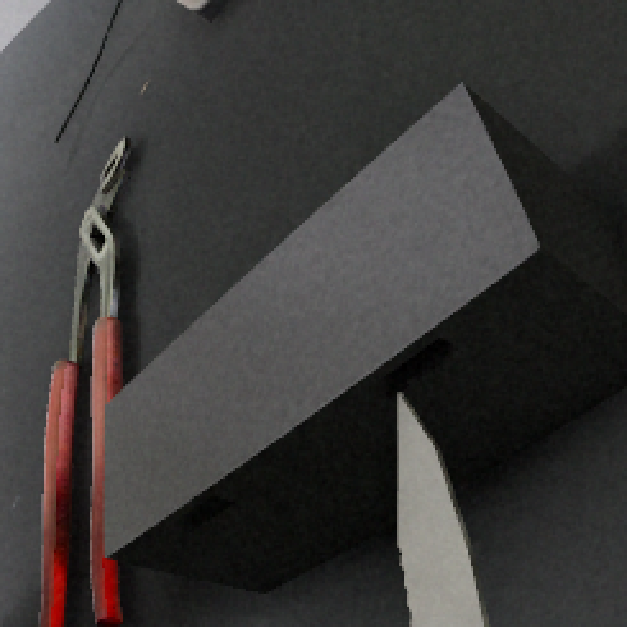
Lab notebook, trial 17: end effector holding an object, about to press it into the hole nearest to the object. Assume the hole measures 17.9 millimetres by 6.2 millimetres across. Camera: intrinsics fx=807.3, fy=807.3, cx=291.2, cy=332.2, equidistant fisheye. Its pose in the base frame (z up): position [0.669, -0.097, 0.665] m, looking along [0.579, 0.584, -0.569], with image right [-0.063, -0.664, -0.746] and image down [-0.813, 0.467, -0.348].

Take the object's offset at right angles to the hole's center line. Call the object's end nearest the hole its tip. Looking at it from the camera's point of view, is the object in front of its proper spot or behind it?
front
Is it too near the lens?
Yes
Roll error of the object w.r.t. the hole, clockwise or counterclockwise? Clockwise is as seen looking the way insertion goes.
Counterclockwise
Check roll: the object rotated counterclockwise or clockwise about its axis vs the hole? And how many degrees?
Counterclockwise, 15 degrees
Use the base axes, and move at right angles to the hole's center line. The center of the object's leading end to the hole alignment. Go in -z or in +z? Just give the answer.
-z
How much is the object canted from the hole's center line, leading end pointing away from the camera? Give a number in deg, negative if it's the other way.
4
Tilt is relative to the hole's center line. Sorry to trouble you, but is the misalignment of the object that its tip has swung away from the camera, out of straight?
Yes
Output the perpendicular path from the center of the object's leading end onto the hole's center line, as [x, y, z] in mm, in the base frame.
[0.0, -0.4, -4.7]
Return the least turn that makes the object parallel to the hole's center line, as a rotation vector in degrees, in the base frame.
[0, -4, -1]
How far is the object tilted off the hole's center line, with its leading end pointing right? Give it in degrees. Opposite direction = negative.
1
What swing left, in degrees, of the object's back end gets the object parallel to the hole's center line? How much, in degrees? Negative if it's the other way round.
-1
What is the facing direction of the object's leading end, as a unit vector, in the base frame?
[0.99, 0.10, -0.07]
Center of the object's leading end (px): [400, 392]
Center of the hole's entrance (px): [413, 370]
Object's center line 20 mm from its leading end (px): [420, 494]
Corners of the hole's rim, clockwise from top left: [365, 390], [439, 337], [462, 349], [388, 400]
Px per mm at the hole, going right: 5.7
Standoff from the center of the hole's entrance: 6.2 mm
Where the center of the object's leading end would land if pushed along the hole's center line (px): [393, 362]
